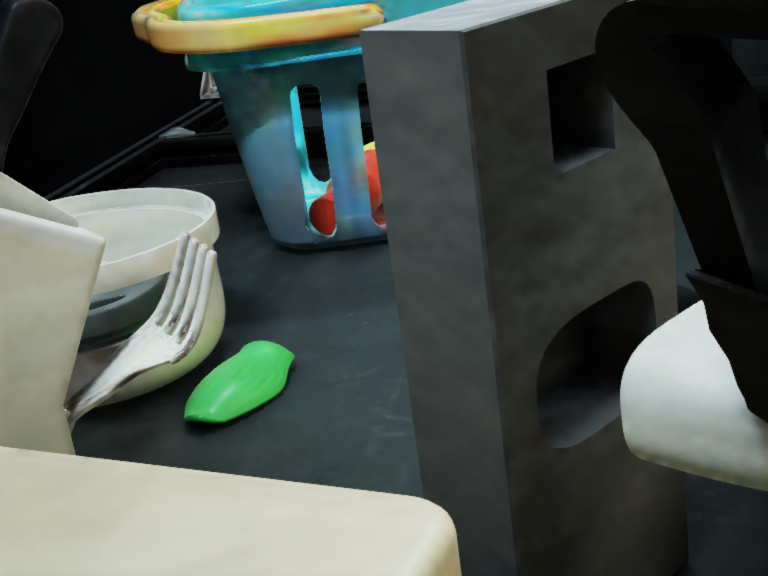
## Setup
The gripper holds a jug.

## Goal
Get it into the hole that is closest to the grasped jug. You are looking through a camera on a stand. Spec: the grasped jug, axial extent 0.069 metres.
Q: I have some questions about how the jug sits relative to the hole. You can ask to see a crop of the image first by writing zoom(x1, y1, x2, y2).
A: zoom(460, 276, 760, 576)
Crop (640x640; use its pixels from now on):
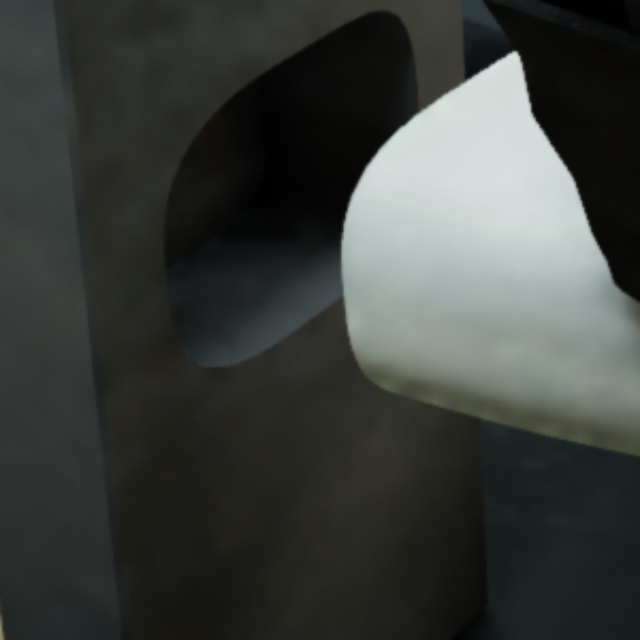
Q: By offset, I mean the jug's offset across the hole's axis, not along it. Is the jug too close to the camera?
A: Yes.
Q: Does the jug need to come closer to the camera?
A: No.
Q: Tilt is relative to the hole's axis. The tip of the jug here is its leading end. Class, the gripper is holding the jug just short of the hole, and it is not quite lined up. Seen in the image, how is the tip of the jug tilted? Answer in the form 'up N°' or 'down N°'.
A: down 2°
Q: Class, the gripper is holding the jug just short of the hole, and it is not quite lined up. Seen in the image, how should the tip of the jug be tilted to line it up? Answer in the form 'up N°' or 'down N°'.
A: up 2°
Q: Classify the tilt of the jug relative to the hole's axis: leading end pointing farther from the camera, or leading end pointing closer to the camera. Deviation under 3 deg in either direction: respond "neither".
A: neither
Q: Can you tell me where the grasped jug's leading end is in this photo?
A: [459, 214]
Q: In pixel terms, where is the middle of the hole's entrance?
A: [300, 191]
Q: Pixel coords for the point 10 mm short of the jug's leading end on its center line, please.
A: [551, 233]
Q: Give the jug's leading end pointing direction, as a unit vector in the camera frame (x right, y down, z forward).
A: [-0.69, -0.13, 0.71]
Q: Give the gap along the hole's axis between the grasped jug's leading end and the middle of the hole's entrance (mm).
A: 18.7 mm
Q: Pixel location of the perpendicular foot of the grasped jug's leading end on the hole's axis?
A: [459, 230]
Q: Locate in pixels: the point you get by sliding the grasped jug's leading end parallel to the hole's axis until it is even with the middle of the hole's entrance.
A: [299, 175]
